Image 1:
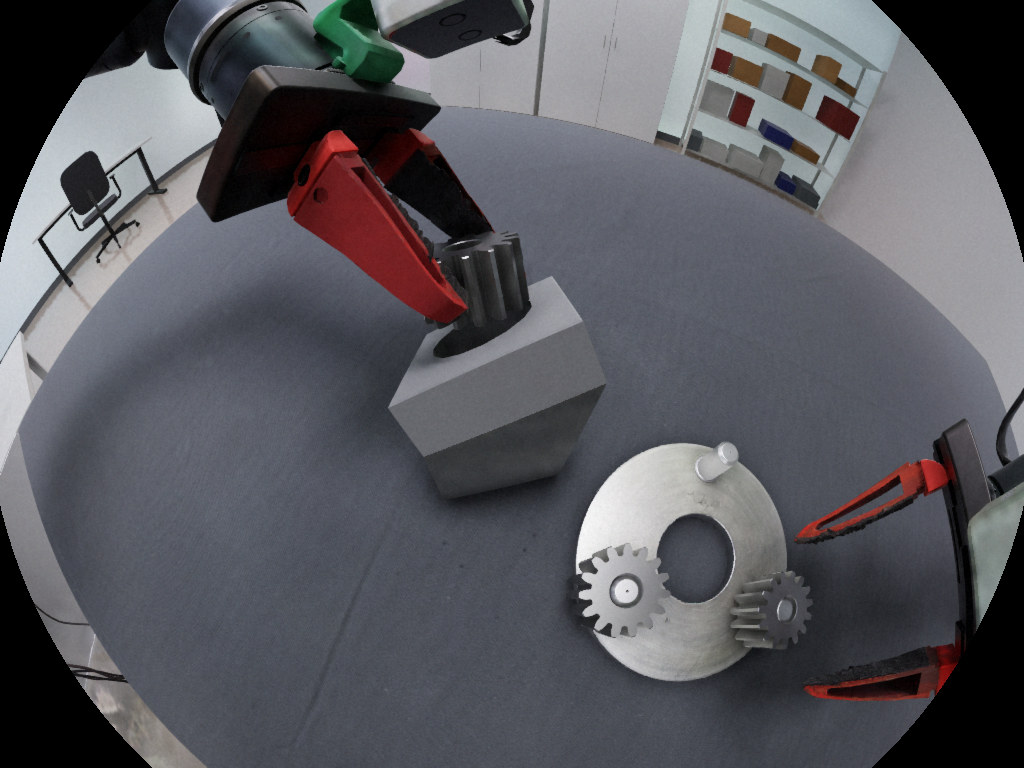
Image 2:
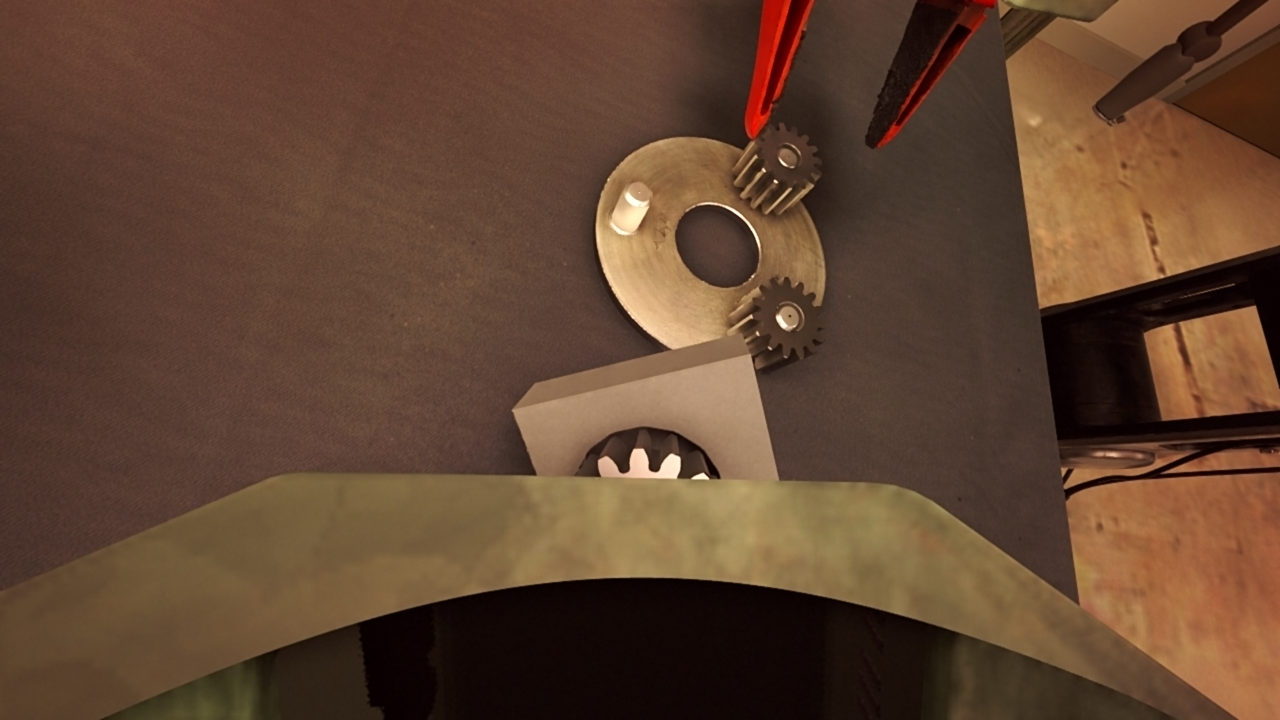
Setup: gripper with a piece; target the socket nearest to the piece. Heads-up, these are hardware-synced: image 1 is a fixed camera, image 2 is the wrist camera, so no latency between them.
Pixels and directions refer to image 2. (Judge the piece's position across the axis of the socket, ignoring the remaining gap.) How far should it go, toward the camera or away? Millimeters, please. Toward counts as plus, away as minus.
-2.8 mm
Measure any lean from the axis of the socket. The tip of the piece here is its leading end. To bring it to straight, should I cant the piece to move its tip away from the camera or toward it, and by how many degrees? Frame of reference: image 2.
Tip toward the camera, 17°
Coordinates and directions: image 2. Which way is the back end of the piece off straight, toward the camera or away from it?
Toward the camera, by 17°.
